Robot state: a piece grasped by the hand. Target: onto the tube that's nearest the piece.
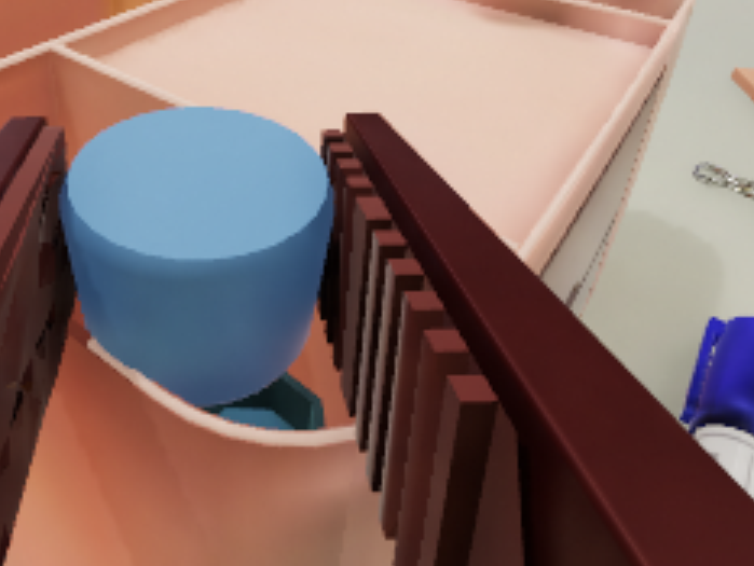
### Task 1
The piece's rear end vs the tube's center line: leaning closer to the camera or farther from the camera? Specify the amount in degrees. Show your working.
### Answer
If it were straight, the piece would be seen about 44° from end-on
It's seen about 43° from end-on
Its rear end leans 44 - 43 = 1° closer to the camera, so its lower end points farther from the camera
Final answer: Closer, 1°
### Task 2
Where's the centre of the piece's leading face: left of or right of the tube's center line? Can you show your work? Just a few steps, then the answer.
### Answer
Lower end at (199, 317), tube at (252, 422)
Gap along the axis ≈ 19.7 mm
Pushed straight on, it lands at (199, 425)
Its miss has a component of 53.4 px left
Scale that way ≈ 7.57 px/mm
Offset = 53.4 / 7.57 = 7.1 mm
Final answer: Left
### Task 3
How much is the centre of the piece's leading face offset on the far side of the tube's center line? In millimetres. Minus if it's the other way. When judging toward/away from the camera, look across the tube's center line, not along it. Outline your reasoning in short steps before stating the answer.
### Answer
Lower end at (199, 317), tube at (252, 422)
Gap along the axis ≈ 19.7 mm
Pushed straight on, it lands at (199, 425)
Its miss has a component of 4.7 px closer to the camera
Scale that way ≈ 6.64 px/mm
Offset = 4.7 / 6.64 = 0.7 mm
Final answer: -0.7
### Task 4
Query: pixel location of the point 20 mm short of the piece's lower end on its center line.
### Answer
(198, 179)
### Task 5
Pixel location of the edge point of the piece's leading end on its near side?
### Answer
(191, 413)
